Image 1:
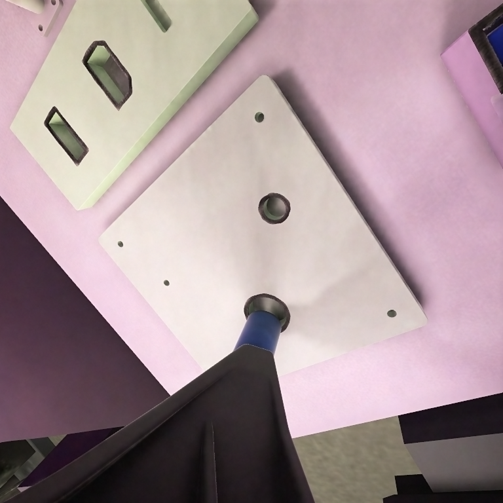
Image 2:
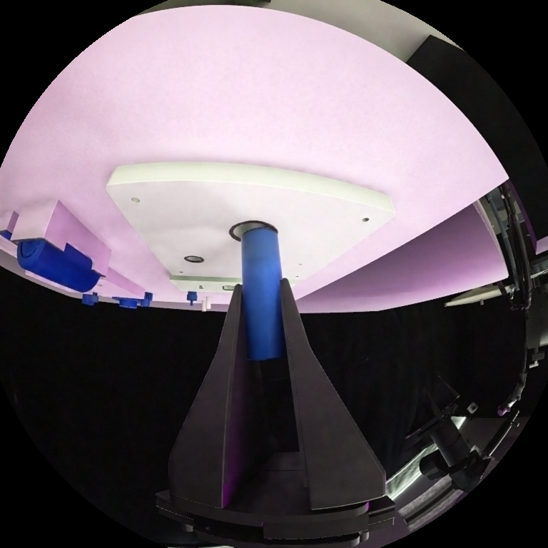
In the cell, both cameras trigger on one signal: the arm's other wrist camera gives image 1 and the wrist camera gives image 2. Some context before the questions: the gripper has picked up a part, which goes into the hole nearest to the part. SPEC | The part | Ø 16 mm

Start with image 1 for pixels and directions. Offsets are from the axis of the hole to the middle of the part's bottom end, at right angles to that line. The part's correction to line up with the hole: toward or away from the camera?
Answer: Toward

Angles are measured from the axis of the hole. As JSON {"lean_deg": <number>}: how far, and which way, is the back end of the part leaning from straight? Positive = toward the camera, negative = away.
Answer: {"lean_deg": -4.6}
